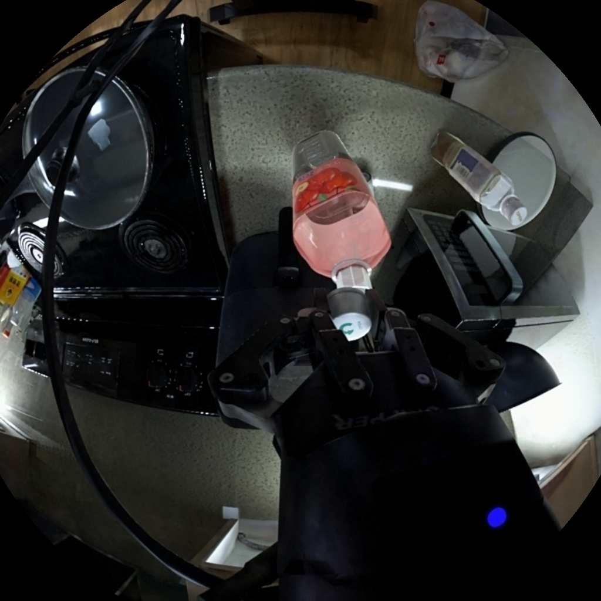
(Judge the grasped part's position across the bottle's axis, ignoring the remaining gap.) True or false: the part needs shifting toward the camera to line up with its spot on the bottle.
False
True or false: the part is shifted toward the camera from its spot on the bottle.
True
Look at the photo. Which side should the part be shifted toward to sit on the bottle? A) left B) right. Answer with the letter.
B
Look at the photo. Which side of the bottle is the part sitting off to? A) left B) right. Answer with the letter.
A
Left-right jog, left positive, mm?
-8.6 mm
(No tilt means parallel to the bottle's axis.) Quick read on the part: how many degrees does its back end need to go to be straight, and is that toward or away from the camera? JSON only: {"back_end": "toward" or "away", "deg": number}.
{"back_end": "away", "deg": 9}
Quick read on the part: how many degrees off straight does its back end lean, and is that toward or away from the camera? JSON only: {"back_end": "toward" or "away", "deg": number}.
{"back_end": "toward", "deg": 9}
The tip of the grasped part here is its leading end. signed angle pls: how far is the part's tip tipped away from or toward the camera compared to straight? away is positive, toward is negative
+9°
